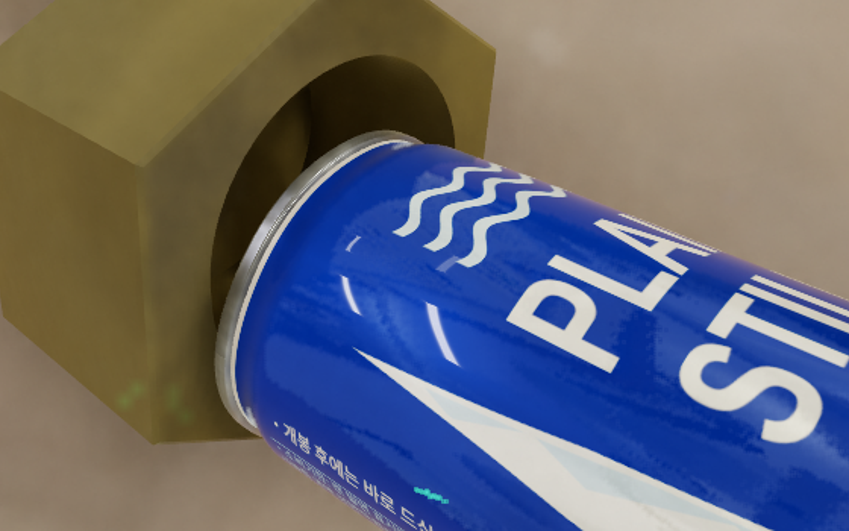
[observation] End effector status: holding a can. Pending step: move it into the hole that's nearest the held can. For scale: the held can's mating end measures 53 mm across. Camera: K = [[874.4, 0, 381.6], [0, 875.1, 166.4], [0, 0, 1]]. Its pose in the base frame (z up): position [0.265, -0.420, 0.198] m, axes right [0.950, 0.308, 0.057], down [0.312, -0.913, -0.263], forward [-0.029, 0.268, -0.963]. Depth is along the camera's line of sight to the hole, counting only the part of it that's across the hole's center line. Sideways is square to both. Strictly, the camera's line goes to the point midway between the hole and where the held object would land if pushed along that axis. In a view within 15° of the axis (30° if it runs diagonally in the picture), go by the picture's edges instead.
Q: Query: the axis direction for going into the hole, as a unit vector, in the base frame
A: [-0.82, 0.22, -0.52]

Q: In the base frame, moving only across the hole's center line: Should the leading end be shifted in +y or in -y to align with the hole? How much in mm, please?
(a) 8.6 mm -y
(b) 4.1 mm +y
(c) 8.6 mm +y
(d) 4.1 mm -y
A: c

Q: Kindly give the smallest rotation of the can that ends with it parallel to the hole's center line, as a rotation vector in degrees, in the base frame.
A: [0, 0, 0]

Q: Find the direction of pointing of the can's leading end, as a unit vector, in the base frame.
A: [-0.83, 0.21, -0.52]

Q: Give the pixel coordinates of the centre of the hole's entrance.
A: (348, 224)

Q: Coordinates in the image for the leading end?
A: (340, 285)

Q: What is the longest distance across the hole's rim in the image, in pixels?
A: 351 px

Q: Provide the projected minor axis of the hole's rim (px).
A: 211 px

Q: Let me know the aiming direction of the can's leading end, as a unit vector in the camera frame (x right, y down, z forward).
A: [-0.75, -0.32, 0.58]

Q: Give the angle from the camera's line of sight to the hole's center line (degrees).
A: 54 degrees

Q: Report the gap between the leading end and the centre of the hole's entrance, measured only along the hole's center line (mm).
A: 2.2 mm

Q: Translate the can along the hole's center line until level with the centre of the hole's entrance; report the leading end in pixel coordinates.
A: (330, 279)

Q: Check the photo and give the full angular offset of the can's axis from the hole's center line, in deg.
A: 0 degrees
